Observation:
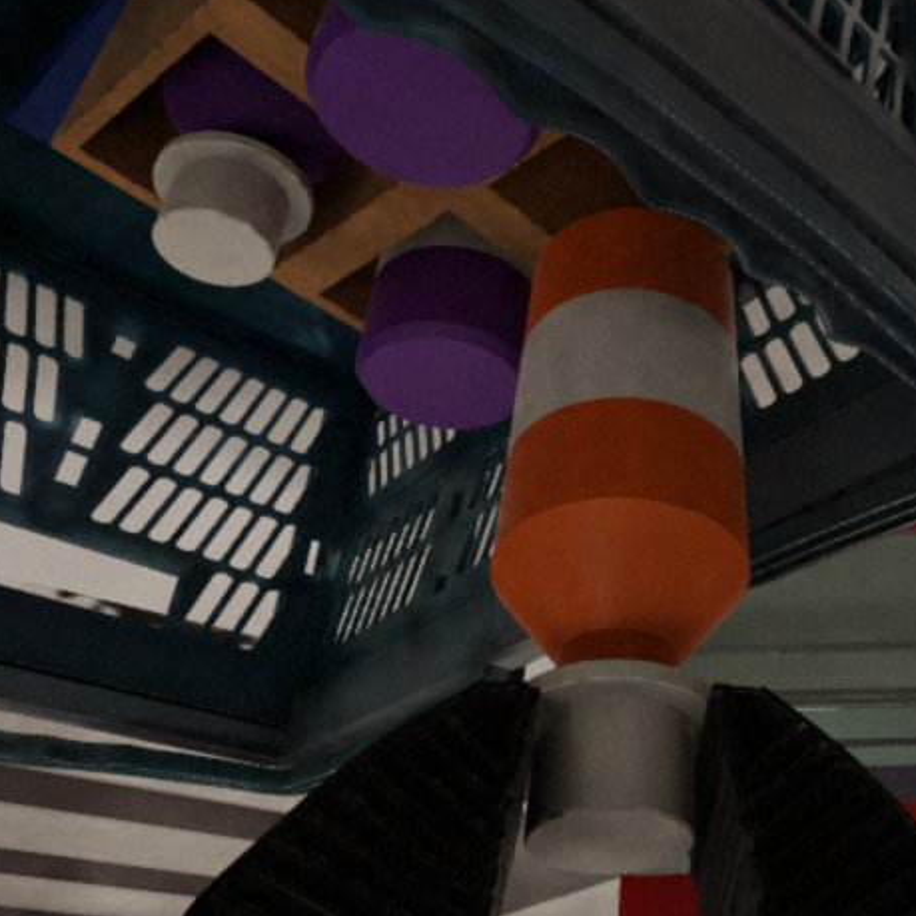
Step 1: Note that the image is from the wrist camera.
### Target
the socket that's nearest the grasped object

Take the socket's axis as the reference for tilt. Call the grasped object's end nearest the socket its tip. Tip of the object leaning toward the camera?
No
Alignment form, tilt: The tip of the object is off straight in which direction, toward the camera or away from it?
The tip is off straight by 7° away from the camera.
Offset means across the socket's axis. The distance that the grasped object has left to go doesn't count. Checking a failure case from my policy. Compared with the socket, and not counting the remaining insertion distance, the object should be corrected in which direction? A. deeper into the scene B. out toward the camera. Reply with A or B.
A
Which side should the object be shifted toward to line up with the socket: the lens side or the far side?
the far side
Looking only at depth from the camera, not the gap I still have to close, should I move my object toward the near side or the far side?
Toward the far side.
